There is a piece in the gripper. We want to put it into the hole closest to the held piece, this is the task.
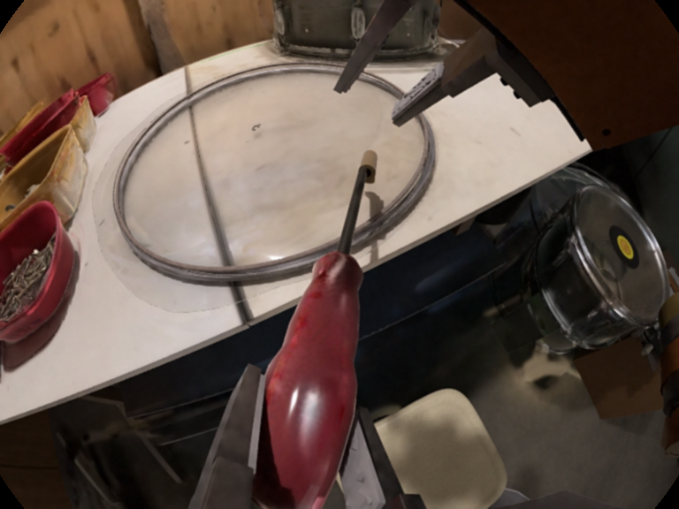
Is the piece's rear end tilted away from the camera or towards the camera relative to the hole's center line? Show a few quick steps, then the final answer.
If it were straight, the piece would be seen about 19° from end-on
It's seen about 28° from end-on
Its rear end leans 28 - 19 = 9° away from the camera, so its leading end points towards the camera
Final answer: away

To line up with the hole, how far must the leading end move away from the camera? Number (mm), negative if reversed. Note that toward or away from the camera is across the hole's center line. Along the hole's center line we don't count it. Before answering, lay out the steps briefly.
Leading end at (363, 167), hole at (366, 172)
Gap along the axis ≈ 1.0 mm
Pushed straight in, it lands at (363, 167)
Its miss has a component of 4.9 px towards the camera
Scale that way ≈ 1.31 px/mm
Offset = 4.9 / 1.31 = 3.7 mm
Final answer: 3.7

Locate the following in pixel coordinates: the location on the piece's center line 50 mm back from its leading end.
(354, 207)

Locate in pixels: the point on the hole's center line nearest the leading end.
(366, 173)
